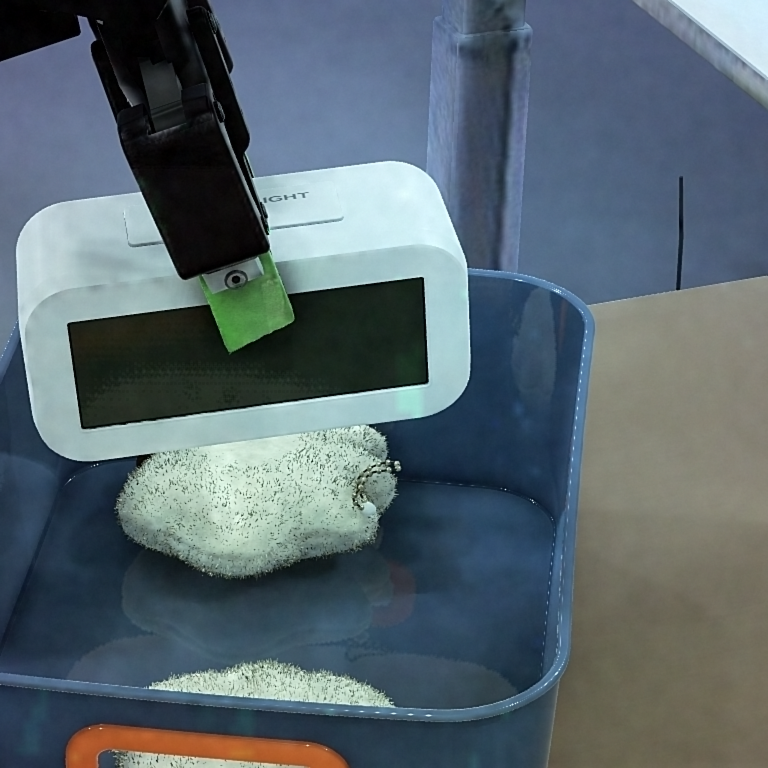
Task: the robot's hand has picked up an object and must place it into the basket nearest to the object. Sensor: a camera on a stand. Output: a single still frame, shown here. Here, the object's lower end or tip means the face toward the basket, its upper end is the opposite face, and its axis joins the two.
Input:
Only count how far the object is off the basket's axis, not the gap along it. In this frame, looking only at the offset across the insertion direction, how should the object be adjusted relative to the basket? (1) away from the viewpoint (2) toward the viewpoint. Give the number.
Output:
2

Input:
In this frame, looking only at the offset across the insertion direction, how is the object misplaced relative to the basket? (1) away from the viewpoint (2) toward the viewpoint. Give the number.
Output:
1

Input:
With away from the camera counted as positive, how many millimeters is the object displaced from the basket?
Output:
3.8 mm

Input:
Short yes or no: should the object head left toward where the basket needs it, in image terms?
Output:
No

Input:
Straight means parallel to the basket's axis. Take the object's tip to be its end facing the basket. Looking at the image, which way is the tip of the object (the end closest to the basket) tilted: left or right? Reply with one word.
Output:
right

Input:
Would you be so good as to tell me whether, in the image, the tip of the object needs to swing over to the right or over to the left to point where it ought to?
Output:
It needs to swing 5° over to the left.

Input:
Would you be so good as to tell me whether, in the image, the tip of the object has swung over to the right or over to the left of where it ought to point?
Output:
It has swung 5° over to the right.

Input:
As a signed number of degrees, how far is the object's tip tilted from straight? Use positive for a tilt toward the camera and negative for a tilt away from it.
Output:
-8°
